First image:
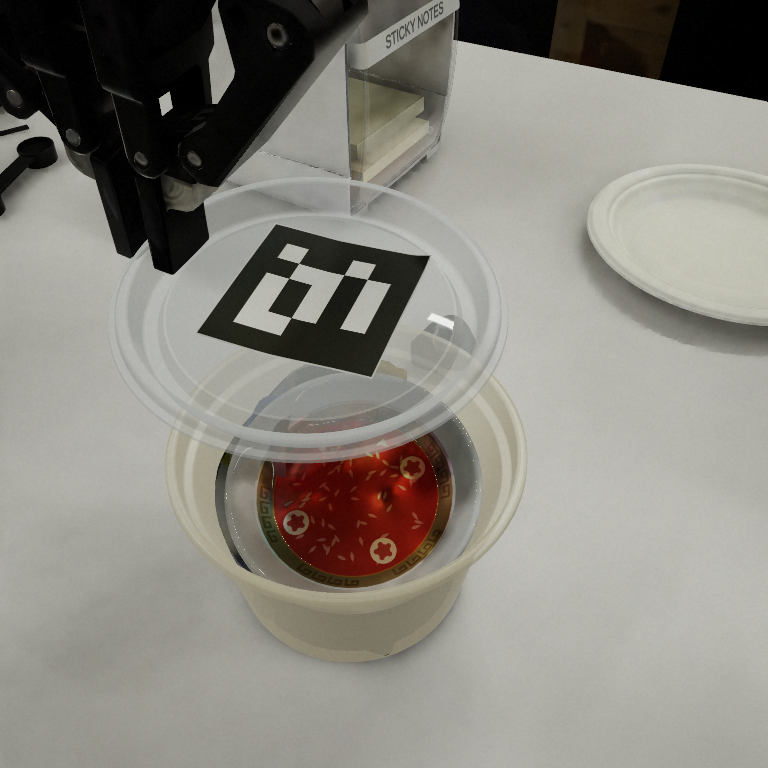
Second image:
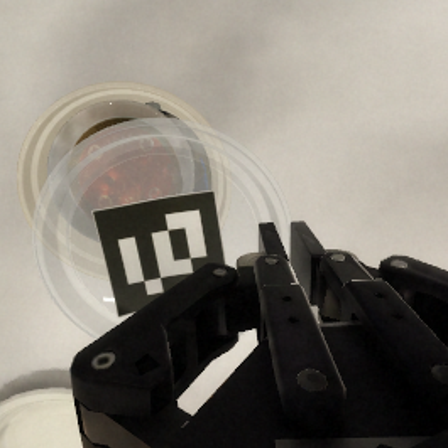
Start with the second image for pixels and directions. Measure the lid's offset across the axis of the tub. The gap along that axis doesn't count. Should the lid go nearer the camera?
Yes

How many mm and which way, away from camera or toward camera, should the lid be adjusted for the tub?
10.2 mm toward the camera.

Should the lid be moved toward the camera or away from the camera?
toward the camera

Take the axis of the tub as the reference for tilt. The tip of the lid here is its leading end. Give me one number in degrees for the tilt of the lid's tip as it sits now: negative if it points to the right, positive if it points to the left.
-4°

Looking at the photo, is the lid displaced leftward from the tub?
No

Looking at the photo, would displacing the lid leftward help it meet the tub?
Yes
